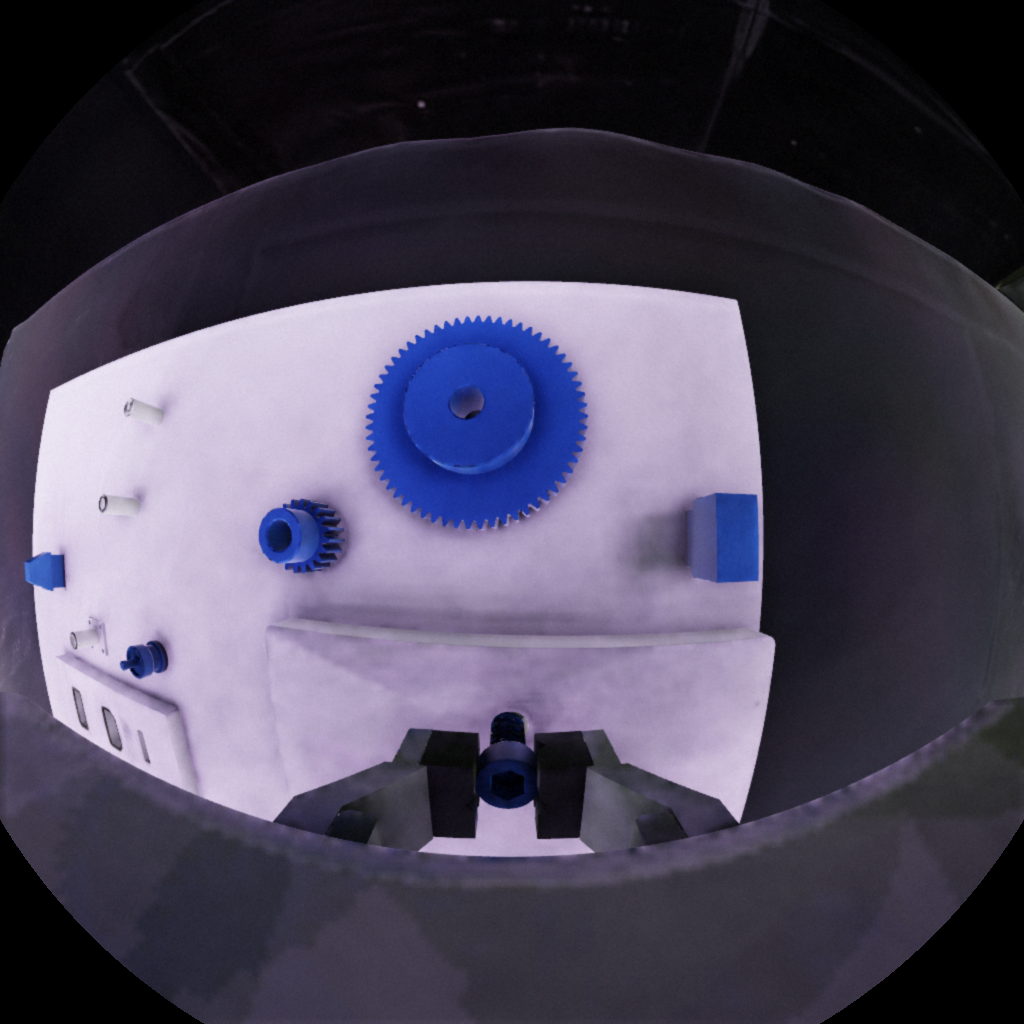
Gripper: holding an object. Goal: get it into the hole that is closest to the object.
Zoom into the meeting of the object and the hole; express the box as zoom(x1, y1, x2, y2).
zoom(420, 660, 580, 820)
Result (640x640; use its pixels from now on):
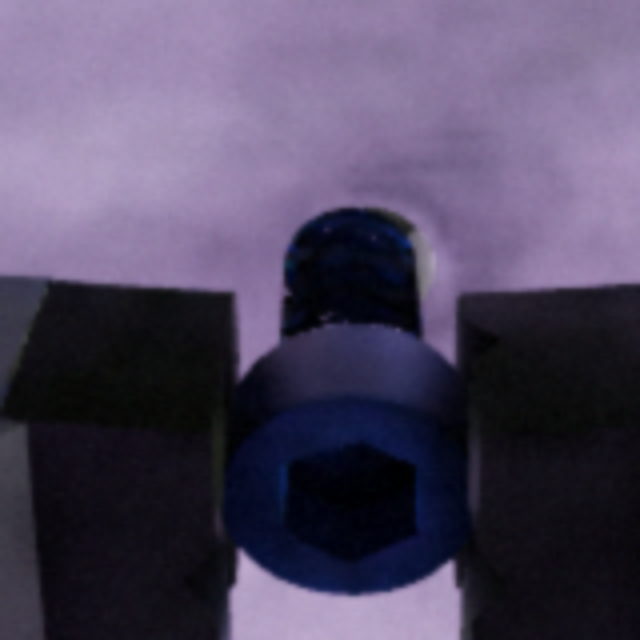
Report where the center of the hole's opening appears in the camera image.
x=365, y=267
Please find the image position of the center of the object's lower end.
x=350, y=260
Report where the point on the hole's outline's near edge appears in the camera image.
x=373, y=208
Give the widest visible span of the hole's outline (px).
135 px
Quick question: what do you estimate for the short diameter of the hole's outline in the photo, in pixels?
114 px
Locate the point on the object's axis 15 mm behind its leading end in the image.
x=348, y=378
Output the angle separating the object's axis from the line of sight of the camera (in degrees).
27°
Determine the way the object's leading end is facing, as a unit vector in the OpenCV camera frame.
[0.00, 0.05, 1.00]
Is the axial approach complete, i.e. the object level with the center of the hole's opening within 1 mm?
No
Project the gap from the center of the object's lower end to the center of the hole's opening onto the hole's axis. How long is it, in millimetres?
6 mm
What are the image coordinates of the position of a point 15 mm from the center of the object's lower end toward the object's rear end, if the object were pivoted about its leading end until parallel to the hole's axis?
x=333, y=374
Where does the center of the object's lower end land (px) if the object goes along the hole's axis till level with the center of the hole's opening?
x=355, y=221
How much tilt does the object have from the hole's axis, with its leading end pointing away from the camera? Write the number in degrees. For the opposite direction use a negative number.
-1
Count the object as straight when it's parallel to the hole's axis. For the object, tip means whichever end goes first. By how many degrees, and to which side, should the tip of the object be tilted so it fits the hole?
3° to the right
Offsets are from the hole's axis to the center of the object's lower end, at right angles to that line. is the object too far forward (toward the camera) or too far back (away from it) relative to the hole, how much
too far forward, 3 mm
